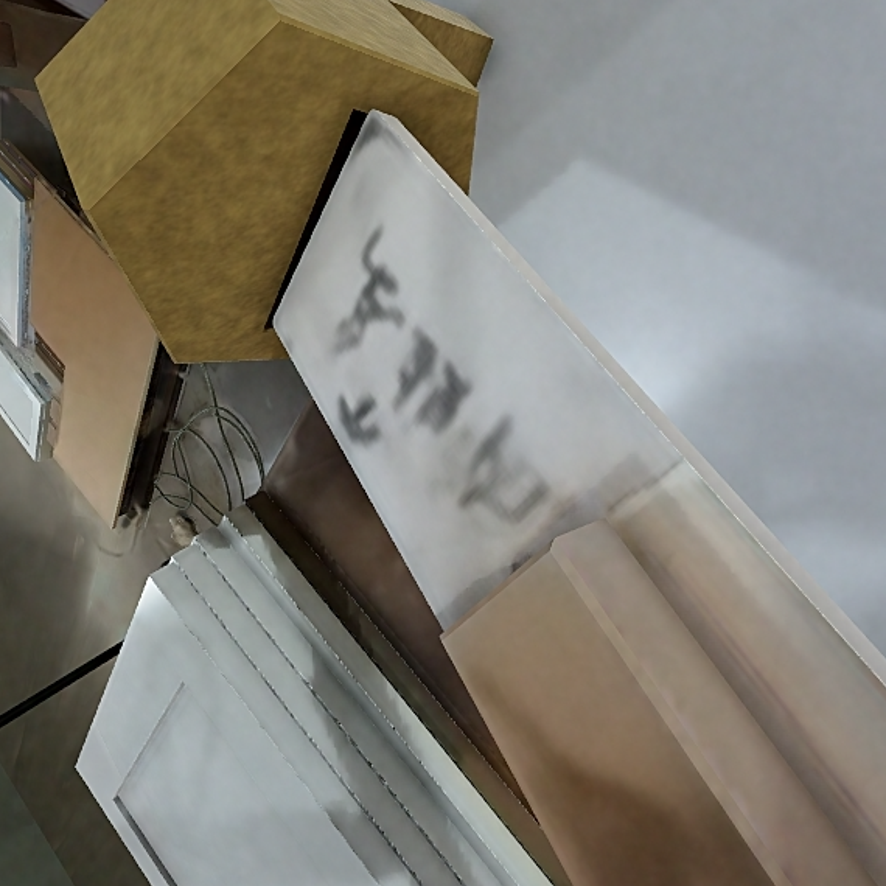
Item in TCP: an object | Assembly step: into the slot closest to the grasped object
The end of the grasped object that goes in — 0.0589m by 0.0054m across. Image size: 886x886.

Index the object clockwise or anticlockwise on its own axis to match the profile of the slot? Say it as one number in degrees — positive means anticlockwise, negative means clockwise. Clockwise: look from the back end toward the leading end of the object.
3.0

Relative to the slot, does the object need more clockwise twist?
No.
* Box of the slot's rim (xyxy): [262, 108, 388, 332]

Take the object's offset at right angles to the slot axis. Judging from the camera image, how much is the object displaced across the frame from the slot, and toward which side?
2.5 mm toward the right
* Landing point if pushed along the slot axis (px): (319, 220)
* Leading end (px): (324, 227)
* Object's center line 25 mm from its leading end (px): (374, 300)
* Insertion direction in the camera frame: [-0.49, -0.75, 0.44]
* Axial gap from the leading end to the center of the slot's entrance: 2.9 mm
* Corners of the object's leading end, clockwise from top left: (371, 105), (391, 113), (289, 321), (270, 320)
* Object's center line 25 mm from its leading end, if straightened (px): (372, 301)

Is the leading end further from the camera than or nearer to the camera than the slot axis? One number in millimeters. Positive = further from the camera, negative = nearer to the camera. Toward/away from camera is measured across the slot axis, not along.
-4.5

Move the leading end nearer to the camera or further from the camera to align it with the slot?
Further

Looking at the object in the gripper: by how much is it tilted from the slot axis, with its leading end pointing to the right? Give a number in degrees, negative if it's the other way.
-0.8
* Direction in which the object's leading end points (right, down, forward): [-0.50, -0.74, 0.44]
